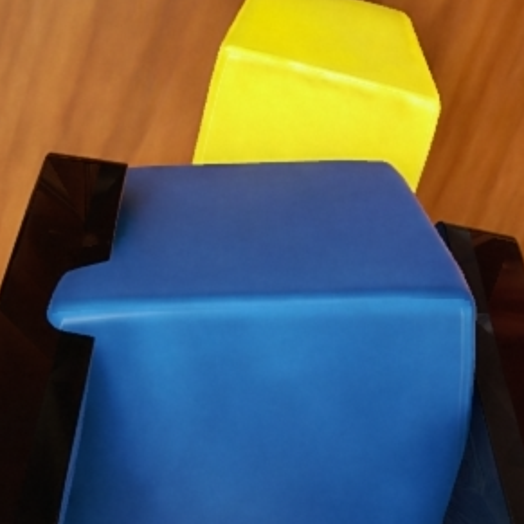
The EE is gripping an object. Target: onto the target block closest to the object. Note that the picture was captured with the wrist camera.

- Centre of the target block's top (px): (302, 178)
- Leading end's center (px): (244, 297)
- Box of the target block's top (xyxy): [171, 43, 447, 304]
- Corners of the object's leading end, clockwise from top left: (90, 161), (396, 154), (385, 420), (107, 427)
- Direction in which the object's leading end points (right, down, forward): [-0.01, -0.31, 0.95]
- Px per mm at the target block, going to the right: 7.8
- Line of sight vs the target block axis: 21°
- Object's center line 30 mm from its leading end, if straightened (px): (205, 491)
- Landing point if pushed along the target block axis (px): (264, 198)
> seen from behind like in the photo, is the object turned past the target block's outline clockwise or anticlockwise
anticlockwise
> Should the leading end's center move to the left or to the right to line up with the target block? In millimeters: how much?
Right, 4.5 mm
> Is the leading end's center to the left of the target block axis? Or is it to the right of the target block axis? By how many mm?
Left, 4.5 mm
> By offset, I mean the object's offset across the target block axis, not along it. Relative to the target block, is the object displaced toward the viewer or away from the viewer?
Away from the viewer
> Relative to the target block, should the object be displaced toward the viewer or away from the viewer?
Toward the viewer
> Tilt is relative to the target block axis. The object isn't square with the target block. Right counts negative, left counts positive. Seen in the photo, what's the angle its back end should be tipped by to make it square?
7°
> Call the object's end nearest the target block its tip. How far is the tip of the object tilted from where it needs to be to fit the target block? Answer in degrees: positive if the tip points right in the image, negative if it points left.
-7°
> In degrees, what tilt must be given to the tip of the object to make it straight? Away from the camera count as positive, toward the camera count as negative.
-2°
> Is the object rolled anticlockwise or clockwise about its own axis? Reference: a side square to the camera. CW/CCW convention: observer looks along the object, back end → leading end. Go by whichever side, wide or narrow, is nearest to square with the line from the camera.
Clockwise
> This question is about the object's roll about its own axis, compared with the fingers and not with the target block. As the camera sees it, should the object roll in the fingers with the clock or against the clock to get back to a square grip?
with the clock
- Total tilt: 8°
